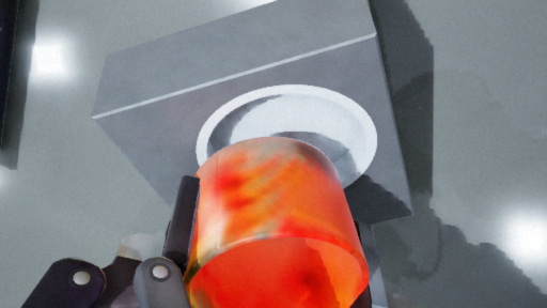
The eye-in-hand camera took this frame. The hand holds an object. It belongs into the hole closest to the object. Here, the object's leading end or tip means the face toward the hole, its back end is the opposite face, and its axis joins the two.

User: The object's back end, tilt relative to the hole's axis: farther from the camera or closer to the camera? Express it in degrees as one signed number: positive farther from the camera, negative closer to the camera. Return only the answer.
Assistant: -6
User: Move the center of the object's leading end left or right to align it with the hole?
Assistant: Right
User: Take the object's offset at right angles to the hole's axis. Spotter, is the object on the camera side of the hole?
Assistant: No
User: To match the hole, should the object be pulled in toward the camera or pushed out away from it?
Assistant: Pulled in
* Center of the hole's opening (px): [287, 152]
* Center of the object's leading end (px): [264, 188]
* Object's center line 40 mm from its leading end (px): [276, 283]
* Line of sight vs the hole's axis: 49°
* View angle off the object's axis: 47°
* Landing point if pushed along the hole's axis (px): [264, 176]
